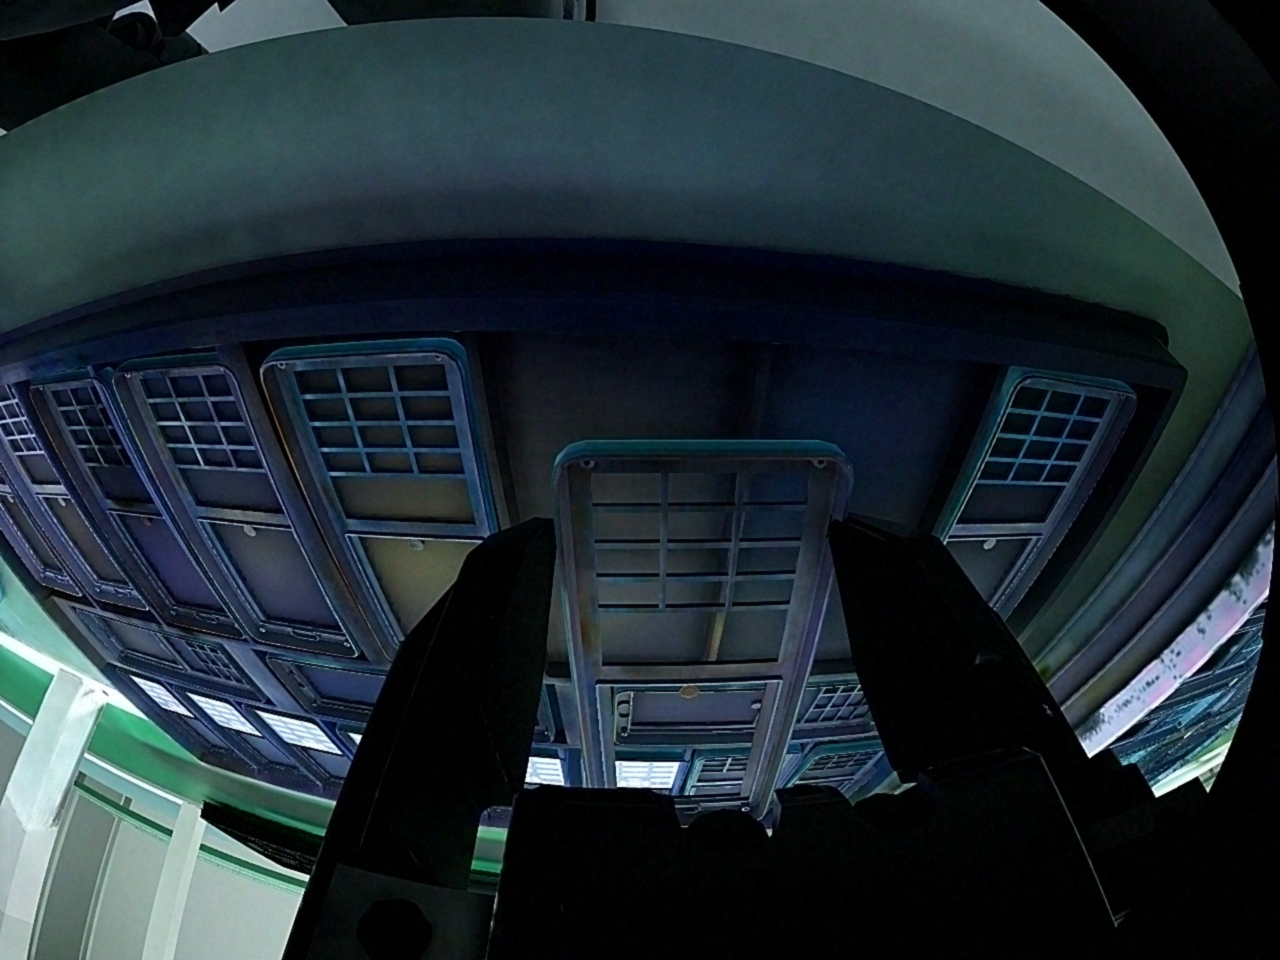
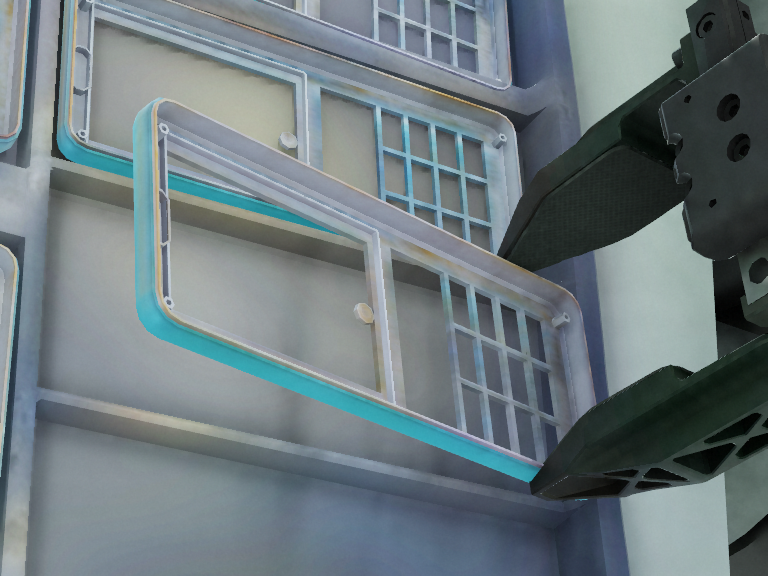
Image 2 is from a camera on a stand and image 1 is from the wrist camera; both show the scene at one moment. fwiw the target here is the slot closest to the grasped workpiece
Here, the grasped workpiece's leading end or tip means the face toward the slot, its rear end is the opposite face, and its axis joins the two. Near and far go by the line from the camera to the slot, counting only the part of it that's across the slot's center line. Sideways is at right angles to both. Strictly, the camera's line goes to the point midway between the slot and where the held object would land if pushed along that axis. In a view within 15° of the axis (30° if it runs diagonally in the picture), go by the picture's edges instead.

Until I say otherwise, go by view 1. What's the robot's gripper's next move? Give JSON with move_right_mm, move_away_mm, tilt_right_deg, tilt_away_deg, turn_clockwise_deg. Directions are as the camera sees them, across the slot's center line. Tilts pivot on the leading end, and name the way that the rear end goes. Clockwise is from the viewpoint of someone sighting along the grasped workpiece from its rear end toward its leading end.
{"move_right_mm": -16.6, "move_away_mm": -8.6, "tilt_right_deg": 0, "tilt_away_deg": 13, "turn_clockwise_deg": 1}
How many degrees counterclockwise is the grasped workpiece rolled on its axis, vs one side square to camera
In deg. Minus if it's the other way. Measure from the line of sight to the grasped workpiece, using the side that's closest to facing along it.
-6
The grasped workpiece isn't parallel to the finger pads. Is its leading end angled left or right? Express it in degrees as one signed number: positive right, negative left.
-1
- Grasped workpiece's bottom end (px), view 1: [689, 681]
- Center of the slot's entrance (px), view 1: [621, 557]
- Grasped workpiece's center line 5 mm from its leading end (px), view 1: [690, 696]
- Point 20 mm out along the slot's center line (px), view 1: [620, 615]
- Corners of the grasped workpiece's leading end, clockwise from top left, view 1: [555, 437], [844, 437], [760, 802], [594, 807]
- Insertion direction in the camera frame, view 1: [-0.01, -0.64, 0.77]
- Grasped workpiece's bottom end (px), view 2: [369, 319]
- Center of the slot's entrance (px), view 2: [320, 339]
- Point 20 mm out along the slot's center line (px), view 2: [362, 296]
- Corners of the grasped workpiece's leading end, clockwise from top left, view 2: [128, 107], [555, 308], [586, 508], [132, 332]
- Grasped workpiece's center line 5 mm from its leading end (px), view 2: [385, 308]
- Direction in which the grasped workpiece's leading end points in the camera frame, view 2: [-0.68, 0.45, 0.58]
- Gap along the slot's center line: 34.9 mm
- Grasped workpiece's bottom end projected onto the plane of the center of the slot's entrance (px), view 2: [294, 394]
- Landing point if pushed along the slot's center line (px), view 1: [681, 575]
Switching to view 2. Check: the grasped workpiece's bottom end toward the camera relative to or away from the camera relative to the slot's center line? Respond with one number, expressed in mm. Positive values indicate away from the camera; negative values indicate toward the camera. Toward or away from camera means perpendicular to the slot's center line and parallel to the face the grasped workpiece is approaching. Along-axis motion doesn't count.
-18.1
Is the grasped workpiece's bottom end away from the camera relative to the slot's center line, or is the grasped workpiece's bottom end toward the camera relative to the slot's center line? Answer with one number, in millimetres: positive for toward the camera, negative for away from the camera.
18.1
